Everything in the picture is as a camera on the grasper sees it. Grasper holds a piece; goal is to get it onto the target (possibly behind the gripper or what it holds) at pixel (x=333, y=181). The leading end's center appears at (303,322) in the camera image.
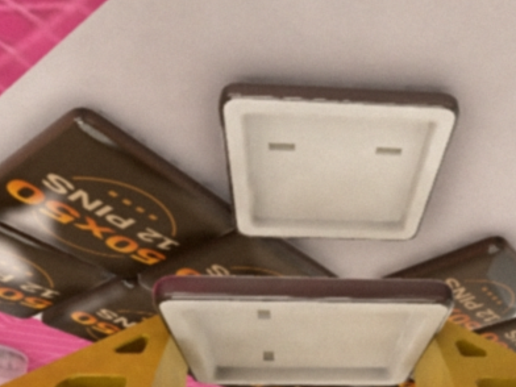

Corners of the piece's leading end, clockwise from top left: (163,266), (444,272), (398,359), (202,358)
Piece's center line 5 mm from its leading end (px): (303,345)
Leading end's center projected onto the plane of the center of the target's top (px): (303,164)
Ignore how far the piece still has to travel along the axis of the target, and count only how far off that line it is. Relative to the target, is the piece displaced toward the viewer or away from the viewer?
Toward the viewer
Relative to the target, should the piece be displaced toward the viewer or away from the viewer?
Away from the viewer
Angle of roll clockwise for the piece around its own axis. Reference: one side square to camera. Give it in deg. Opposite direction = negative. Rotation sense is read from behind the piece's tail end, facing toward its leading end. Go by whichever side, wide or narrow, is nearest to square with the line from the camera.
1
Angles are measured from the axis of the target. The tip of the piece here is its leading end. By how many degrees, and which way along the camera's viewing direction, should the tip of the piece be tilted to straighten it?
4° away from the camera
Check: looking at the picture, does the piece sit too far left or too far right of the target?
Too far left
